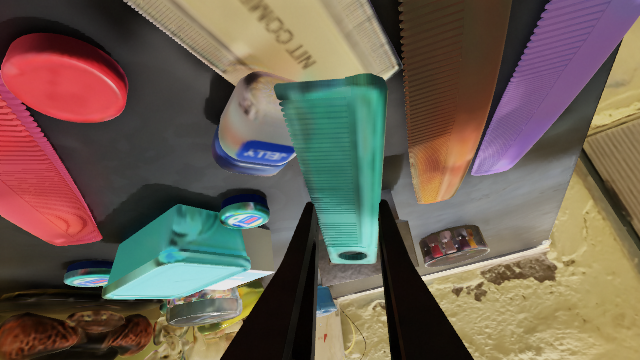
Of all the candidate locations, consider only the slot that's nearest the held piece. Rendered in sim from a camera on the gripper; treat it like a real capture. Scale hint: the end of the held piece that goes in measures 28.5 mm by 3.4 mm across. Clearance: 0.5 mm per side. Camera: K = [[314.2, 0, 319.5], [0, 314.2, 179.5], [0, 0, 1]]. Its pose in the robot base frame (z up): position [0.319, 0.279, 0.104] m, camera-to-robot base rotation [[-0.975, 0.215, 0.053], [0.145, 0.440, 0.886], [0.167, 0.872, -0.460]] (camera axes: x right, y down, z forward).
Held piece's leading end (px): [353, 261]
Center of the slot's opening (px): [349, 258]
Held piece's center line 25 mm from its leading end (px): [351, 248]
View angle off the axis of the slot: 8 degrees
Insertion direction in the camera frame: [0.08, 0.10, 0.99]
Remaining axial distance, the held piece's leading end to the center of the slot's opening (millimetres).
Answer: Unclear from nearly end-on: about 6 to 29 mm. A look from the side would settle it.
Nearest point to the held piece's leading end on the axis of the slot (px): [349, 261]
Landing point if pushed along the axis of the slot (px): [352, 257]
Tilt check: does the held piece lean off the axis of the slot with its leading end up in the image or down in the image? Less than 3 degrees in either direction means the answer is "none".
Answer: Down
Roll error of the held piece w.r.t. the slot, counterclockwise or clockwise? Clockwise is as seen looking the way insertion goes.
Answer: Clockwise
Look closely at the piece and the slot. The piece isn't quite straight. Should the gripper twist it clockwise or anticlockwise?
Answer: anticlockwise
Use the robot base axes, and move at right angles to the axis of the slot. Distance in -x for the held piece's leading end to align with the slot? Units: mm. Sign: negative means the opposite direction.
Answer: -2.7
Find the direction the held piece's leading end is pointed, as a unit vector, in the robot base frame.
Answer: [0.02, 1.00, 0.09]
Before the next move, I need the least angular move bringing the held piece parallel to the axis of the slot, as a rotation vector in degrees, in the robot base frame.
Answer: [-26, 1, 1]
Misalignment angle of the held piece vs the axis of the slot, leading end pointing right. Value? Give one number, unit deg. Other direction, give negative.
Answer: 4
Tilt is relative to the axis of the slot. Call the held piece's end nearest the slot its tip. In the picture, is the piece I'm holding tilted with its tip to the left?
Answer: No
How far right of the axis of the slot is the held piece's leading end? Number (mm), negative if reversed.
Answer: 2.7
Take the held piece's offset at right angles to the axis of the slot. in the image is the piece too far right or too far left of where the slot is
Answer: too far right
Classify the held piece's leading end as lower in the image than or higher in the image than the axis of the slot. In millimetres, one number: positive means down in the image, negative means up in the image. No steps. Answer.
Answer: -0.5
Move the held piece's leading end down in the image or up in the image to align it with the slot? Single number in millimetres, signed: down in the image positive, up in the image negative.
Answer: 0.5
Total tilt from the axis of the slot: 26 degrees
